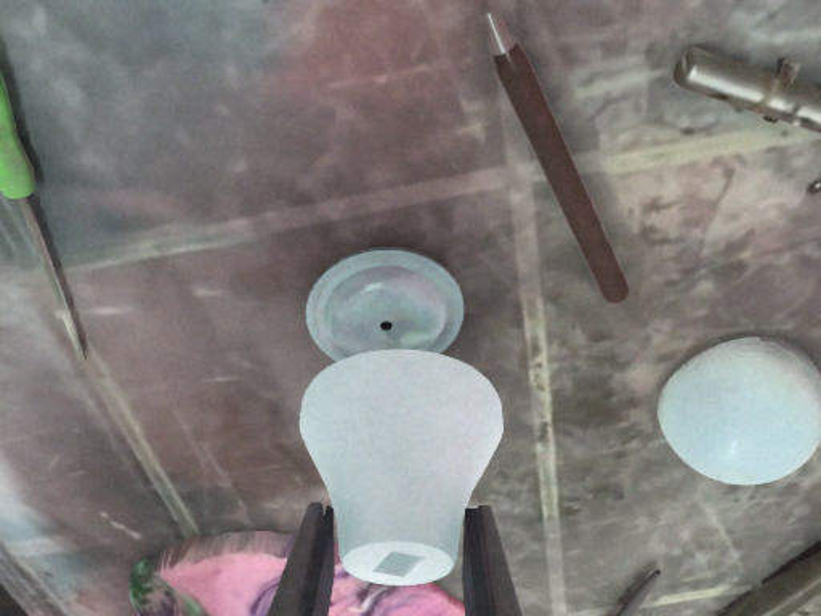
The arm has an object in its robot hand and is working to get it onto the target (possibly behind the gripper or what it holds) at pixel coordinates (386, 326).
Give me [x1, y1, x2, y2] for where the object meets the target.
[210, 206, 620, 616]
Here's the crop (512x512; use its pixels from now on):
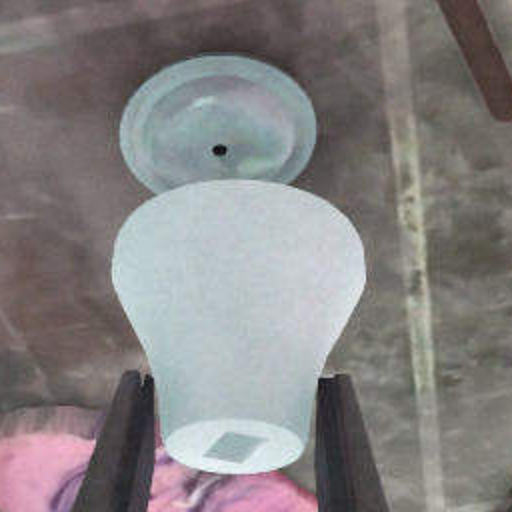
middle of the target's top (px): (219, 150)
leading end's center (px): (239, 252)
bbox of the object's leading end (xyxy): [116, 177, 362, 314]
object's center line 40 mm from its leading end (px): (235, 415)
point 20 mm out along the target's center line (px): (223, 204)
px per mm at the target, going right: 4.0
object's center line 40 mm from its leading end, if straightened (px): (250, 395)
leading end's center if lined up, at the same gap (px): (225, 230)
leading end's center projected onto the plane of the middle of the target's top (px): (232, 172)
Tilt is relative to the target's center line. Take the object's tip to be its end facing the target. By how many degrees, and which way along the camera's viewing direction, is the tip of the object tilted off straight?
11° toward the camera
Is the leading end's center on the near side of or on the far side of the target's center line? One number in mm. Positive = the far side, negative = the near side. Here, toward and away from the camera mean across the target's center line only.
7.6
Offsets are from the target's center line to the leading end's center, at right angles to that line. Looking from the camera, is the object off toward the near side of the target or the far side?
Far side
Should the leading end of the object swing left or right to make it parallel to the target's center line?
left
